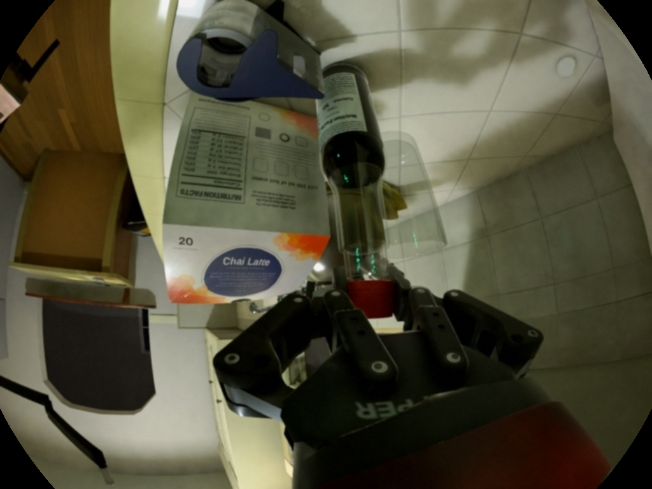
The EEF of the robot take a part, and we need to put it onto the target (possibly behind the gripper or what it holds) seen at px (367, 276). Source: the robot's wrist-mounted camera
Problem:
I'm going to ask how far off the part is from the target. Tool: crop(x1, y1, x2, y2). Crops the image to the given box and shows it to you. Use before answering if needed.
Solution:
crop(320, 240, 420, 340)
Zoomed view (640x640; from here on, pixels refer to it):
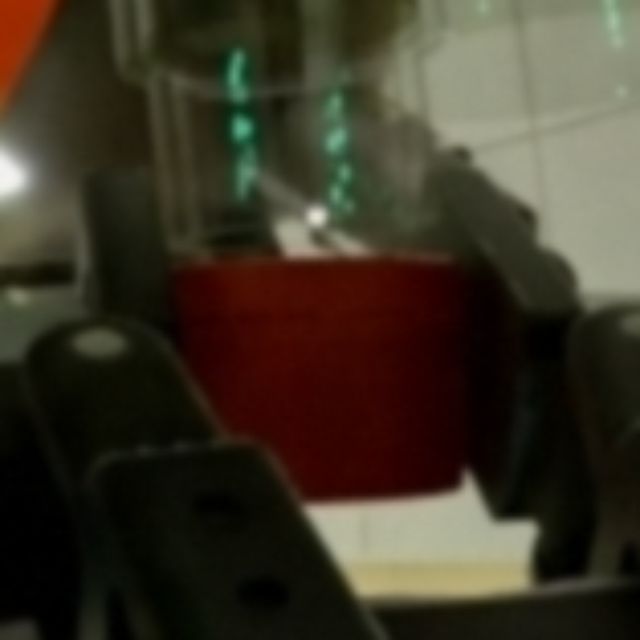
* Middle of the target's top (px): x=301, y=234
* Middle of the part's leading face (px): x=302, y=270
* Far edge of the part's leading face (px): x=304, y=282
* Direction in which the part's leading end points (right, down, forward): [0.00, -0.97, 0.23]
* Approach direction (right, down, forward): [-0.07, -0.97, 0.24]
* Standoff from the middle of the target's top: 3 mm
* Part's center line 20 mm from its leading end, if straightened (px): x=320, y=470

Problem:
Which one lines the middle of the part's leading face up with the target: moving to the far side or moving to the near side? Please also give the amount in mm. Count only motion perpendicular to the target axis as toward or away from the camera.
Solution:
Can't tell exactly from this view: probably between 18 mm to the near side and 2 mm to the near side. A closer look or another angle would help.

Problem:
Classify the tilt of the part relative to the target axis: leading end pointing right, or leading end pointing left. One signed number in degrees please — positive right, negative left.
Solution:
+4

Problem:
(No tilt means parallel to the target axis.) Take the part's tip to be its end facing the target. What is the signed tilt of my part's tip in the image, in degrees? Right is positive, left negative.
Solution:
4°
